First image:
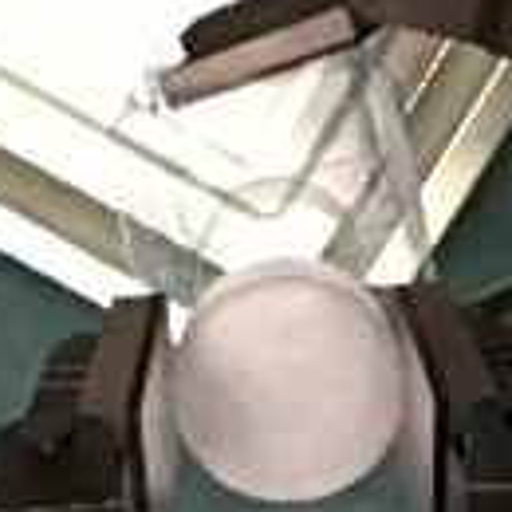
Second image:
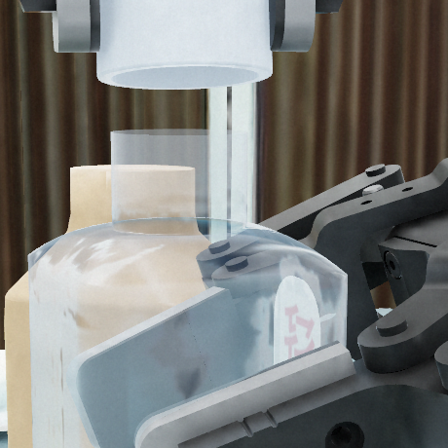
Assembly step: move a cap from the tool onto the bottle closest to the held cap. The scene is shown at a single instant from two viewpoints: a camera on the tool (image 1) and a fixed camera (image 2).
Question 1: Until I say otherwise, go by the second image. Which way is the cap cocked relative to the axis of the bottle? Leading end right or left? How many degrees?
1.5° right
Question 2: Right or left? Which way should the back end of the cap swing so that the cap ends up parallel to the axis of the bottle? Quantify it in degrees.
1.5° right
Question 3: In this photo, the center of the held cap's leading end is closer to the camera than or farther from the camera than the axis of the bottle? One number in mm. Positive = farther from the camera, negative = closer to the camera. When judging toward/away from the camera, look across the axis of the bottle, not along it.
-8.1
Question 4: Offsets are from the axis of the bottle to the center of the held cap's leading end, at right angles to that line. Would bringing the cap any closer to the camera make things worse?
Yes
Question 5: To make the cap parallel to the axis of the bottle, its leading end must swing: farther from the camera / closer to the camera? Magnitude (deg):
8.0° farther
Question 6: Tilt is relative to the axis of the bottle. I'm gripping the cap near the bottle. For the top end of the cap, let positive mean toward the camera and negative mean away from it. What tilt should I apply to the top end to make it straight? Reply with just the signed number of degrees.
8.0
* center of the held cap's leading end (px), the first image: (285, 363)
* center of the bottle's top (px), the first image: (278, 249)
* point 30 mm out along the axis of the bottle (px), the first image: (284, 316)
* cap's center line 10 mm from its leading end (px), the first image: (287, 382)
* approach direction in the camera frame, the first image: [-0.04, -0.26, 0.97]
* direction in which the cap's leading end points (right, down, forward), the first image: [-0.03, -0.12, 0.99]
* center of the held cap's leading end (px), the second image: (185, 77)
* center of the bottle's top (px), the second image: (178, 224)
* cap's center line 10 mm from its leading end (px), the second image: (183, 17)
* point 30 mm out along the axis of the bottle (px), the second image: (178, 53)
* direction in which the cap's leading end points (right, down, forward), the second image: [0.03, 1.00, 0.03]
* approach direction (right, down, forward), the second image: [0.00, 0.99, 0.17]
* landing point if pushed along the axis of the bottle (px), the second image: (185, 230)
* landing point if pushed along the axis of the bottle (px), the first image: (280, 300)
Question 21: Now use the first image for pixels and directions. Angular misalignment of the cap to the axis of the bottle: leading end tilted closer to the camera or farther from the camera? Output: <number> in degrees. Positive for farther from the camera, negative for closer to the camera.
8.1
